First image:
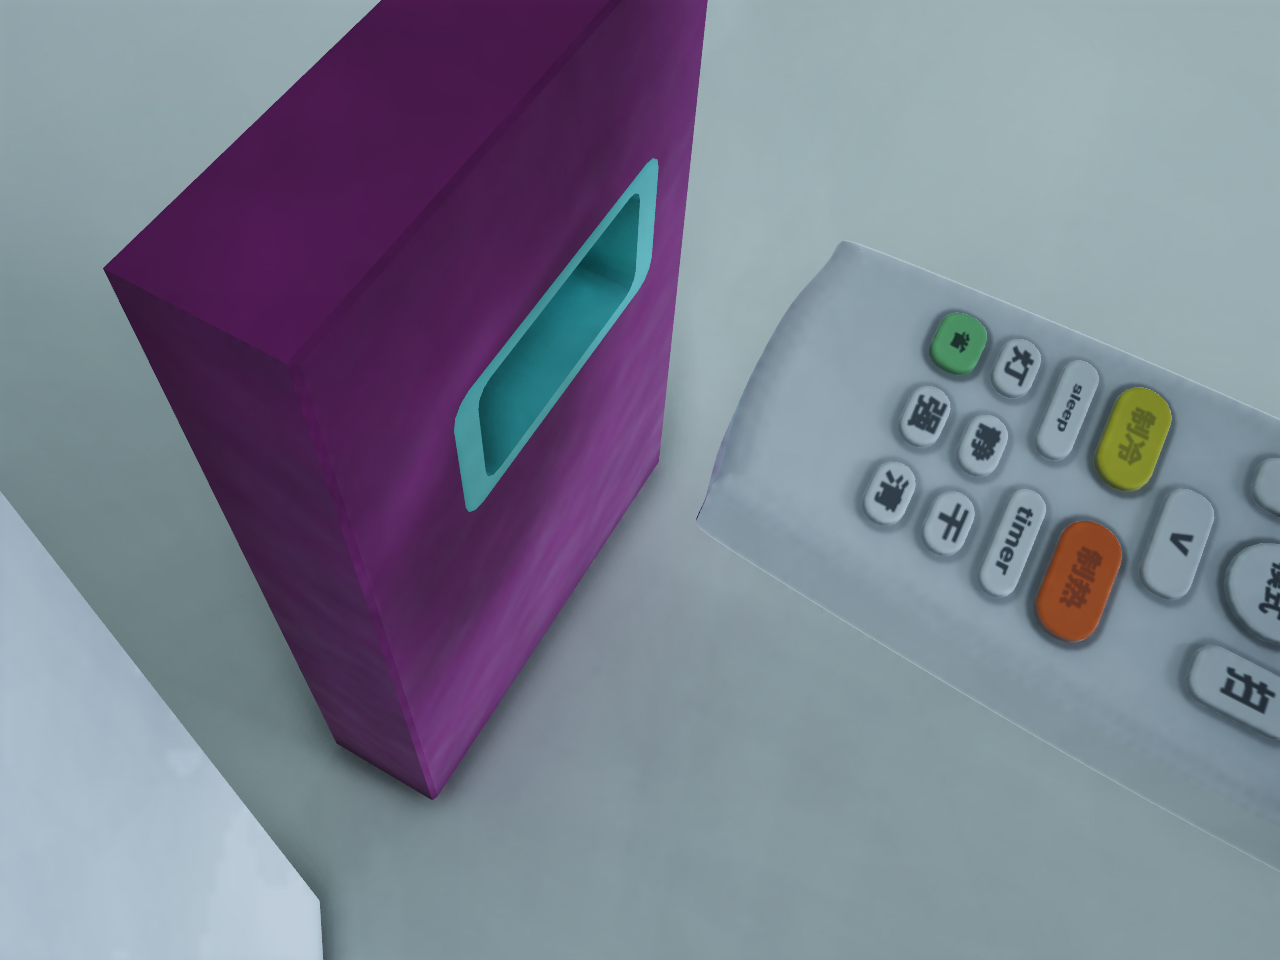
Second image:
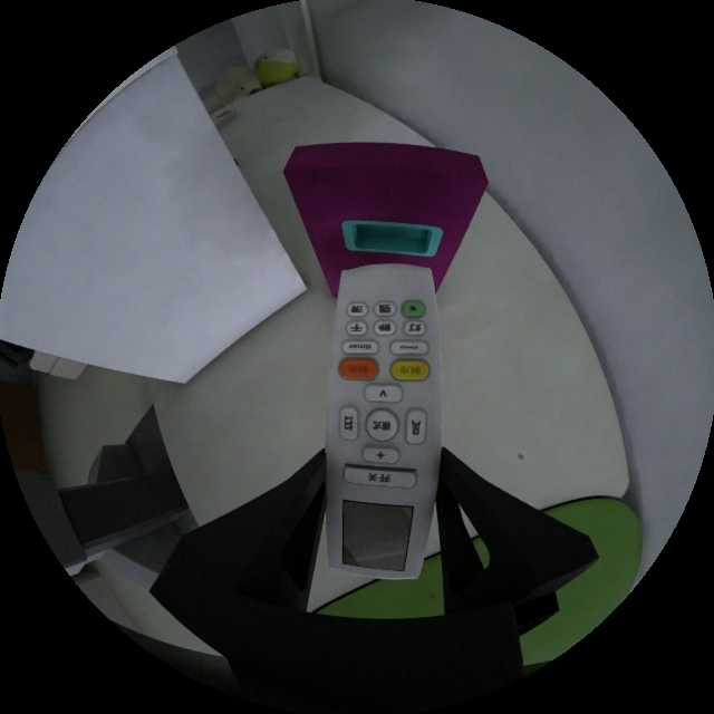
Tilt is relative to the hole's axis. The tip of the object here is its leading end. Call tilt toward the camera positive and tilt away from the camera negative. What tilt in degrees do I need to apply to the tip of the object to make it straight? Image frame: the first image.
-9°
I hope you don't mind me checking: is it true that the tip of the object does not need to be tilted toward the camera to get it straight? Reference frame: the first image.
Yes
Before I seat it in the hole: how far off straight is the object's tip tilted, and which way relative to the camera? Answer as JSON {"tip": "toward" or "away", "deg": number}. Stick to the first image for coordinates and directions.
{"tip": "toward", "deg": 9}
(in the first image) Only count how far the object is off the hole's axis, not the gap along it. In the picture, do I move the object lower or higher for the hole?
Move it lower in the picture.
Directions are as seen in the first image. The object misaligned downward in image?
No
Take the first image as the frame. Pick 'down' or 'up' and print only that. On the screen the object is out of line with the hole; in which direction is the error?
up
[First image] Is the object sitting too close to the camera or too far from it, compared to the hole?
Too close
